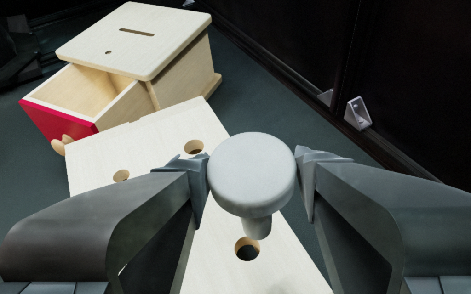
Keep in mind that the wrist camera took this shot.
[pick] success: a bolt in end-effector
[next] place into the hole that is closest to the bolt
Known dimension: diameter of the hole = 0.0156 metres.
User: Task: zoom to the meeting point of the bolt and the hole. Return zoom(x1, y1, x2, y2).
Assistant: zoom(150, 104, 340, 294)
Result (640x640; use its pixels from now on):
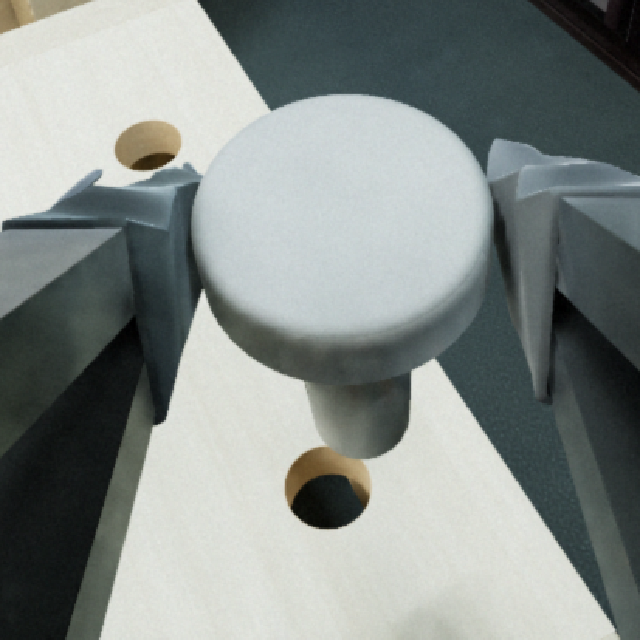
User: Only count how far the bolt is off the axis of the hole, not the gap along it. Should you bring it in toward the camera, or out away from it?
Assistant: Out away from it
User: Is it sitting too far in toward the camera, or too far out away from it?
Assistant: Too far in toward the camera
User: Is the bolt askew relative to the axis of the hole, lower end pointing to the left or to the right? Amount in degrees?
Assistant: right, 1 degree
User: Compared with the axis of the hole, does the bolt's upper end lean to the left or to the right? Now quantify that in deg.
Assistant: left, 1 degree
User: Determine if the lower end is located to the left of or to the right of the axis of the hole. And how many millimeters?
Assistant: right, 7 mm
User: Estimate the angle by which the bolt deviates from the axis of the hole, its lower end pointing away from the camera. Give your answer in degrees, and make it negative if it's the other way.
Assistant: 3
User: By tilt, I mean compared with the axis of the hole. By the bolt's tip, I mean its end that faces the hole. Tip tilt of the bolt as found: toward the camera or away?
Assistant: As found, the tip is tilted 3° away from the camera.
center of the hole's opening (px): (327, 486)
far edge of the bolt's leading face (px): (356, 370)
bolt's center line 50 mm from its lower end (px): (342, 228)
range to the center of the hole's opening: 20.0 cm
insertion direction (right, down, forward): [0.09, 0.66, 0.75]
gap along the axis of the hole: 37 mm
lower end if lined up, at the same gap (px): (313, 386)
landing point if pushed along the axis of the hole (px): (368, 512)
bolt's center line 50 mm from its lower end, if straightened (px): (346, 209)
